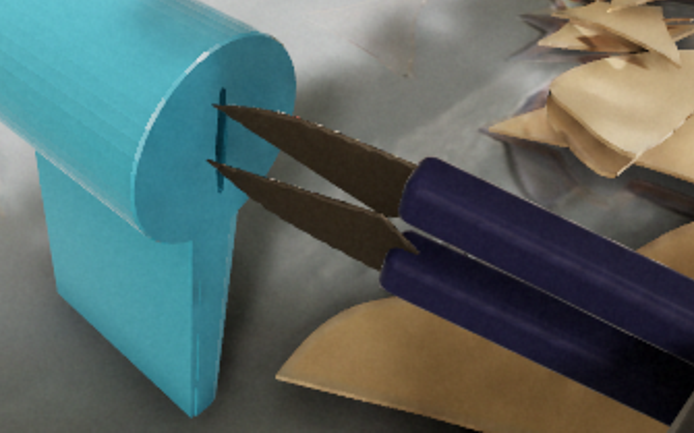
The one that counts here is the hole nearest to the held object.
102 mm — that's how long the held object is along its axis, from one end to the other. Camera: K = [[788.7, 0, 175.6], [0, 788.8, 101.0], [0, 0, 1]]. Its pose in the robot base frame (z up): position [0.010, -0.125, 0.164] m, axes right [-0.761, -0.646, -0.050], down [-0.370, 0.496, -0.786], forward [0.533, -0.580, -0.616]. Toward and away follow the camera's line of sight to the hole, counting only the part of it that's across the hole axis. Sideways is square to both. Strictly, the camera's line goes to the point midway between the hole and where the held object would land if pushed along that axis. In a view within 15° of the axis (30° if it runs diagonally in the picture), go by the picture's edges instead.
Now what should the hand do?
Swing the held object's tail end 6° down in the image and 10° towards the camera, pivoting on its leading end. Move the held object 8.8 mm away from the camera. Then guide it straight in.

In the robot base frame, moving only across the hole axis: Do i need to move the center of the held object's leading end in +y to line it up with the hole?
No

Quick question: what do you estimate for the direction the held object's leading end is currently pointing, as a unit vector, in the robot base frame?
[0.99, 0.09, 0.07]

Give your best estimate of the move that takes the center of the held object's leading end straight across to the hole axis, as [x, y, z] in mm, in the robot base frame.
[-0.6, -5.2, -7.1]
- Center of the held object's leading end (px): (208, 132)
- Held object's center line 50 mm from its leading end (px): (525, 283)
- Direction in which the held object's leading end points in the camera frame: [-0.82, -0.38, 0.43]
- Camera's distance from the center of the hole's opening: 13.4 cm
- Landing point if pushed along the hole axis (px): (198, 125)
